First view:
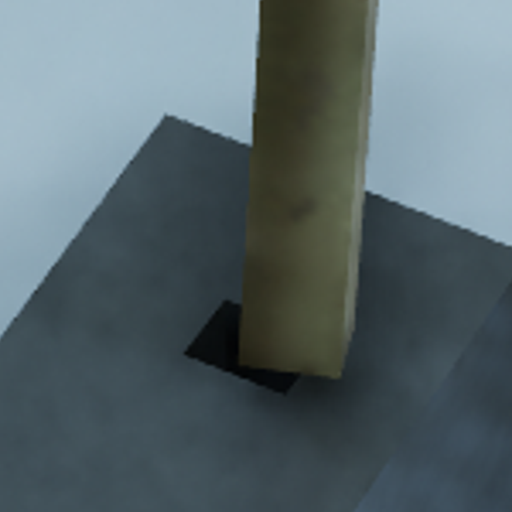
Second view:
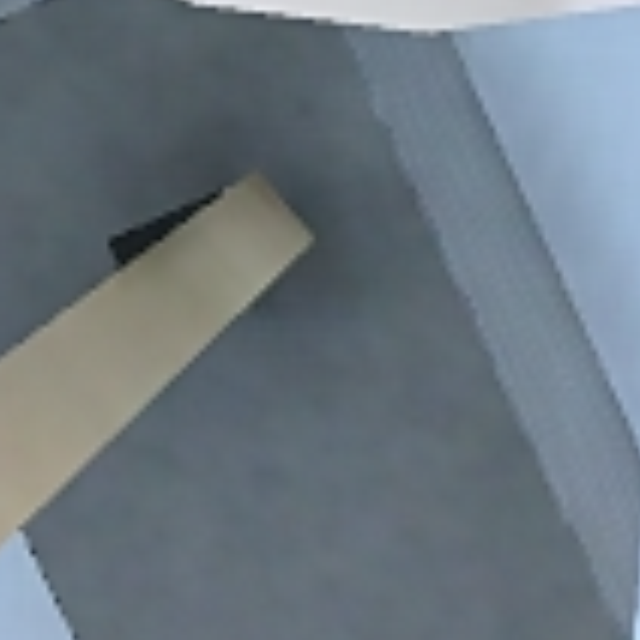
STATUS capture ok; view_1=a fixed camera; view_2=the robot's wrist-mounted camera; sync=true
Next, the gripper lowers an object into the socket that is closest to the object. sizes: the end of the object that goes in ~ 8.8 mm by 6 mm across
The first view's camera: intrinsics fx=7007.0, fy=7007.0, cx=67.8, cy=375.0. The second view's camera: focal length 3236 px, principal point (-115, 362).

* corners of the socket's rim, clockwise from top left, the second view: (103, 241), (233, 184), (278, 278), (147, 334)
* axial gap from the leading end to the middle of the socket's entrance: 2 mm
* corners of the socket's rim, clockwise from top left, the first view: (222, 298), (327, 339), (287, 396), (182, 354)
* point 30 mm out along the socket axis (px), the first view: (250, 99)
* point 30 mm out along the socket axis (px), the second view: (110, 375)
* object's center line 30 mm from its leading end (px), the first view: (313, 81)
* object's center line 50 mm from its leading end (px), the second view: (81, 381)
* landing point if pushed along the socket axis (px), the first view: (296, 364)
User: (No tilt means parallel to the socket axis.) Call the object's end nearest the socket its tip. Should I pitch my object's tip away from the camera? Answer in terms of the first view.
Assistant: Yes.
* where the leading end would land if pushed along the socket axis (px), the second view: (244, 239)
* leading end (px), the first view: (296, 347)
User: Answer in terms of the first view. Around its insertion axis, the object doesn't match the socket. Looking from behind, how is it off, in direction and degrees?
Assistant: Counter-clockwise by 19°
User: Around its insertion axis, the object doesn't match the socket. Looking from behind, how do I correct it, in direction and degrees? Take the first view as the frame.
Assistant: Clockwise by 19°
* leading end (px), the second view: (239, 246)
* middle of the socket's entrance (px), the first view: (254, 346)
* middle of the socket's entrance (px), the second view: (190, 259)
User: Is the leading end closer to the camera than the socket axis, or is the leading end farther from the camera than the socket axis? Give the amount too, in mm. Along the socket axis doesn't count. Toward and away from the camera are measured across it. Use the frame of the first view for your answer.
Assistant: closer, 2 mm
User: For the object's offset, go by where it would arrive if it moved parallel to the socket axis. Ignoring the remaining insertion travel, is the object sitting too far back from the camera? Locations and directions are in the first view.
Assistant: No.
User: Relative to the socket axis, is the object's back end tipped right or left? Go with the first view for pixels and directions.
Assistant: right
